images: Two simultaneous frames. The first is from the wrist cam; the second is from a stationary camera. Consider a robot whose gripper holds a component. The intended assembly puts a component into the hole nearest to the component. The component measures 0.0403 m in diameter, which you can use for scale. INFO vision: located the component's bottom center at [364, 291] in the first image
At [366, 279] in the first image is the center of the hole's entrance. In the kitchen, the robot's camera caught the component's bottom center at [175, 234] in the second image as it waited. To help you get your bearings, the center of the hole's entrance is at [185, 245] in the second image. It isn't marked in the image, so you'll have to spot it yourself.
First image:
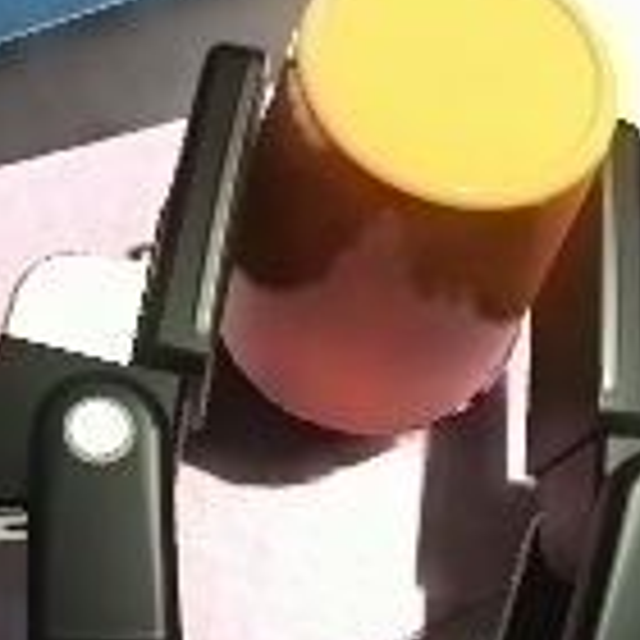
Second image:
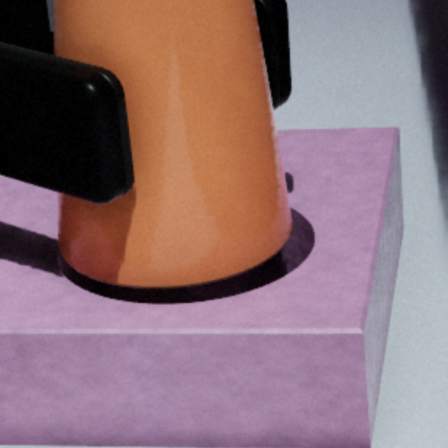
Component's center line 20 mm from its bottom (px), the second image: [164, 129]
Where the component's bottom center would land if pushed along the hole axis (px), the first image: [363, 295]
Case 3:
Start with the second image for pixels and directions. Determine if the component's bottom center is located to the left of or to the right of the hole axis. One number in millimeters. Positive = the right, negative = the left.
-1.6
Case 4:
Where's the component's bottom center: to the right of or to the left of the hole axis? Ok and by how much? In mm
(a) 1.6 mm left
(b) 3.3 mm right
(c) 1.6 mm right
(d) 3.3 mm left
a
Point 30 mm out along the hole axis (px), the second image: [169, 82]
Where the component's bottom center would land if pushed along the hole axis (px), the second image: [175, 241]
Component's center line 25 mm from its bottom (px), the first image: [402, 204]
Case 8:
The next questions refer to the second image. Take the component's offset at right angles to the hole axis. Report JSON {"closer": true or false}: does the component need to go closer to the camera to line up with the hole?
{"closer": true}
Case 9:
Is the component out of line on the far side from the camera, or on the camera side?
On the far side from the camera, 1.8 mm.
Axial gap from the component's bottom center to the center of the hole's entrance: 1.3 mm
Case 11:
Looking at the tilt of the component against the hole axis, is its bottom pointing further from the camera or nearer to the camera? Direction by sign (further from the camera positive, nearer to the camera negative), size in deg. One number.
1.4
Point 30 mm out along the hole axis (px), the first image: [408, 173]
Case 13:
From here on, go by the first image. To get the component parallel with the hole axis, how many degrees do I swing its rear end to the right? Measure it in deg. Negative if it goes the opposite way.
-0.8
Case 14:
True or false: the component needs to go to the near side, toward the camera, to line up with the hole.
False
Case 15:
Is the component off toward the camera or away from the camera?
toward the camera
